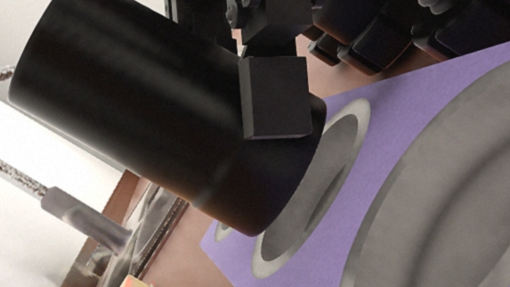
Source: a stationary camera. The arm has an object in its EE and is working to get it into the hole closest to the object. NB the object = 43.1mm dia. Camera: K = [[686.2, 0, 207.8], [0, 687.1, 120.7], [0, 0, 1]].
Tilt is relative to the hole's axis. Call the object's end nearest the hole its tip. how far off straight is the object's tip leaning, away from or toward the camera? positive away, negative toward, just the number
+2°

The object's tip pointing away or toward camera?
away

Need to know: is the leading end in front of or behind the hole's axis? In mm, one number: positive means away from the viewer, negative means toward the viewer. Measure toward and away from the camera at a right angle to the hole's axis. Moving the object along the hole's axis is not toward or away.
4

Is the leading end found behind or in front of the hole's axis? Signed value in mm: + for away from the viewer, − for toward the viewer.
4

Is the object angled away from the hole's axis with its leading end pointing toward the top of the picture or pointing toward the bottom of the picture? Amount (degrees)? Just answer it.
up, 3 degrees
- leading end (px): [285, 168]
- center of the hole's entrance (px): [307, 186]
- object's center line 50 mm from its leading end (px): [126, 81]
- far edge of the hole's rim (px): [291, 176]
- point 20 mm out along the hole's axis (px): [245, 147]
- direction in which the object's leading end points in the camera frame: [0.87, 0.48, 0.11]
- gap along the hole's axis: 7 mm
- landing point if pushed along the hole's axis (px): [306, 180]
